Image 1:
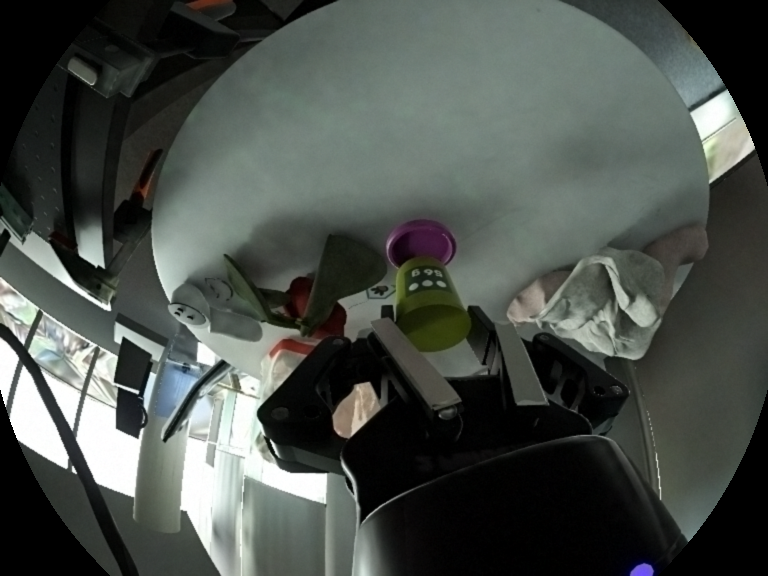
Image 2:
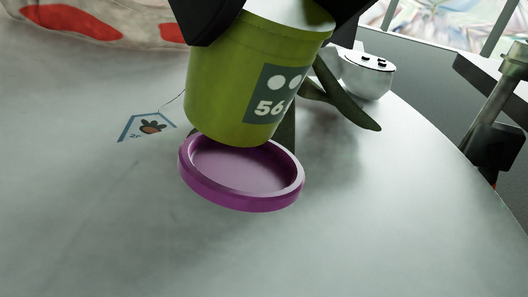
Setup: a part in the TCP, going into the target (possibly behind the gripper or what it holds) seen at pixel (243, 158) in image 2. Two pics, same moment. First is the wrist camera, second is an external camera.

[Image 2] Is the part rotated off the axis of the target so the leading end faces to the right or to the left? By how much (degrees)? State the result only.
left, 6 degrees
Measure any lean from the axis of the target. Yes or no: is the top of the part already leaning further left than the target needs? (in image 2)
no
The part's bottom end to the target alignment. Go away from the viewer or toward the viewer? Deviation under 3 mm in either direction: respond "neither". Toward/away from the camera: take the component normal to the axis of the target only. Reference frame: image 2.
toward
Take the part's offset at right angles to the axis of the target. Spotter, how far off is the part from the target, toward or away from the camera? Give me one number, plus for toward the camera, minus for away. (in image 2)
-8.8 mm
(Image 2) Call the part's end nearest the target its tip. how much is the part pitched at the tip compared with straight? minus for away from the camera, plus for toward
-7°
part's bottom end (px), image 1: (422, 276)
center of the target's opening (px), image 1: (422, 252)
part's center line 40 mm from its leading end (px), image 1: (428, 319)
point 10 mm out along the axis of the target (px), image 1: (423, 262)
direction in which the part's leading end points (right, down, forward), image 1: [0.00, -0.69, 0.72]
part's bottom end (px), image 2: (228, 117)
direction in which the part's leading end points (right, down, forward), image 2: [-0.34, 0.76, 0.56]
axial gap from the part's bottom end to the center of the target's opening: 11.3 mm
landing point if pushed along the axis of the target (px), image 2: (223, 142)
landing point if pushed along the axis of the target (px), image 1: (420, 264)
